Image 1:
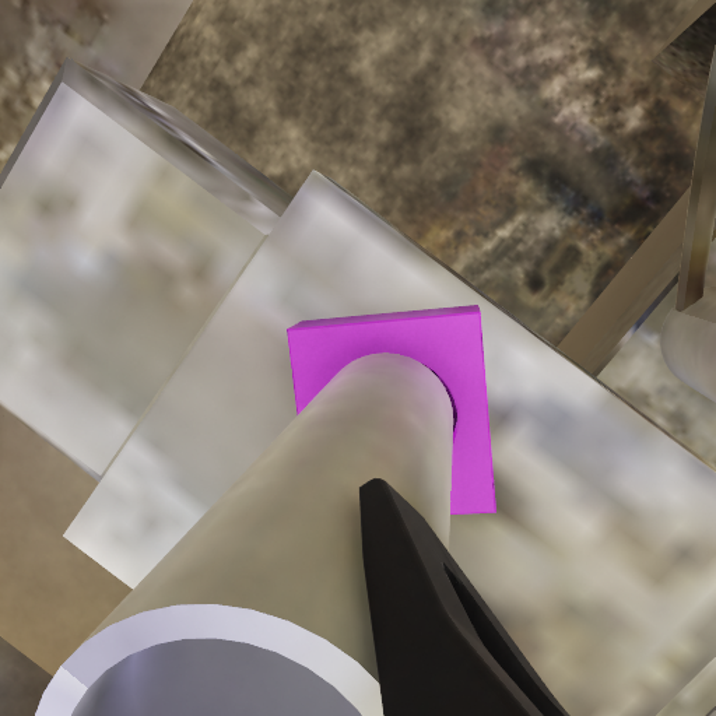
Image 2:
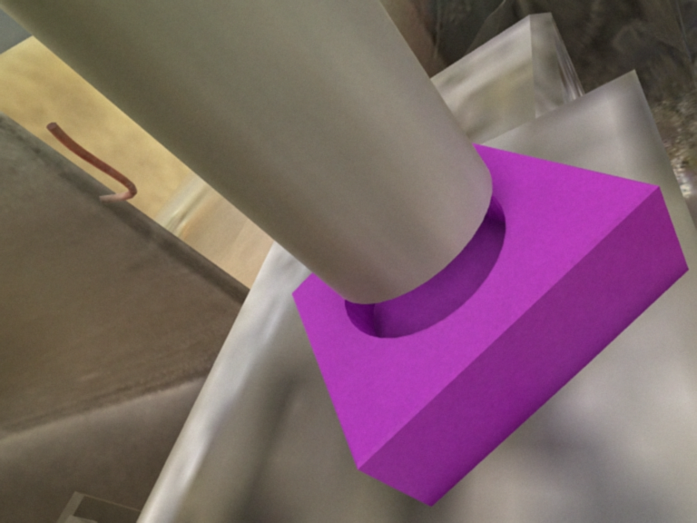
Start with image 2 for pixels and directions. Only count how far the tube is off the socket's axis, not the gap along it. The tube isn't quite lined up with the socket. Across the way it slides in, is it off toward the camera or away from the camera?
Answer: away
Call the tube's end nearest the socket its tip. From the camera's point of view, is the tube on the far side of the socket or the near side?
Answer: The far side
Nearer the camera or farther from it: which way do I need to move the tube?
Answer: Nearer the camera.
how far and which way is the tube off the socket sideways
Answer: 2.8 mm right
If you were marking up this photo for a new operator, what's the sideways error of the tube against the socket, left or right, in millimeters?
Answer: Right, 2.8 mm
